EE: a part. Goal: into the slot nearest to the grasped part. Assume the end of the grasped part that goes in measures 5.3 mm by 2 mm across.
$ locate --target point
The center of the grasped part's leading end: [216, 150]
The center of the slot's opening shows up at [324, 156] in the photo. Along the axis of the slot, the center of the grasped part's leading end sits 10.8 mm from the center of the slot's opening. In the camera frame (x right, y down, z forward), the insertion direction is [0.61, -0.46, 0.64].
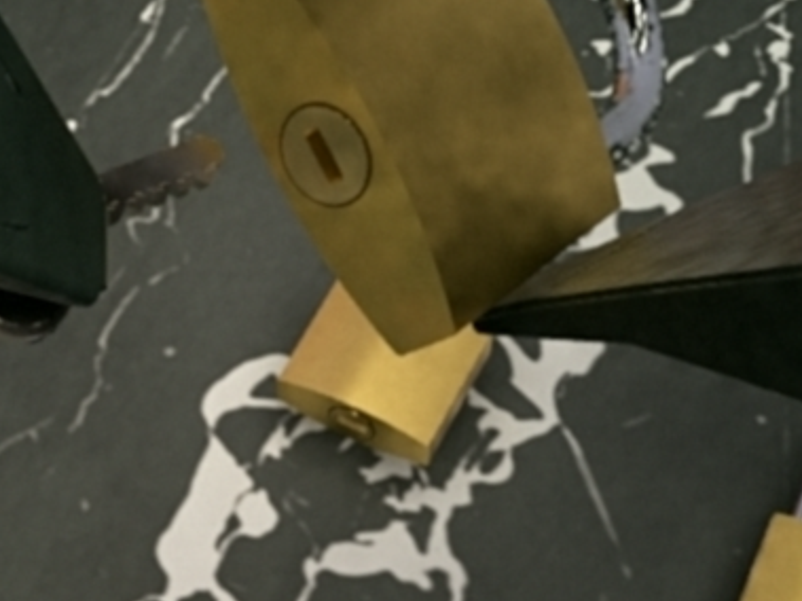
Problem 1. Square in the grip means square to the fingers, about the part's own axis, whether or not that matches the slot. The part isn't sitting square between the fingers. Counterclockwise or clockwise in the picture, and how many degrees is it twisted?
Counterclockwise, 4.8°
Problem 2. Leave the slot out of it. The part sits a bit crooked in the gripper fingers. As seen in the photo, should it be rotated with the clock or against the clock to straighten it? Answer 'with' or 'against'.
with
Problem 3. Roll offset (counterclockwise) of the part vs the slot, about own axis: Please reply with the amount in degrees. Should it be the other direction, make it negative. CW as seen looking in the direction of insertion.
2.4
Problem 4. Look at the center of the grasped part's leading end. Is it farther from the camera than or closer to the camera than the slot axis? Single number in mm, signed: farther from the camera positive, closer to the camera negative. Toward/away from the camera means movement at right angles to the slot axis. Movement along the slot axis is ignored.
3
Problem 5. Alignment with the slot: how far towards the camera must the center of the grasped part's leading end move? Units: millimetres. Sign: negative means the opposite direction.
3
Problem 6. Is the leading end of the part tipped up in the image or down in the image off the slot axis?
down
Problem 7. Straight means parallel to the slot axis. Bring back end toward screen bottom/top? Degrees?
Toward screen bottom, 5.9°
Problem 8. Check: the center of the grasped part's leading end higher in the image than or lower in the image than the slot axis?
higher
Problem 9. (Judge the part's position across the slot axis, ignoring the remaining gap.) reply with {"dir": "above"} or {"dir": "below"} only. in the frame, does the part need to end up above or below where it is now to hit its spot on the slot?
{"dir": "below"}
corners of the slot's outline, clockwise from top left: [302, 134], [317, 126], [345, 177], [330, 185]
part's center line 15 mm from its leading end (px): [121, 188]
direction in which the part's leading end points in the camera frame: [0.66, -0.37, 0.65]
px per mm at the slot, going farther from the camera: 7.2
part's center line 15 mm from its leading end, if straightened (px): [128, 201]
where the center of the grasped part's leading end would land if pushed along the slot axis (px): [275, 115]
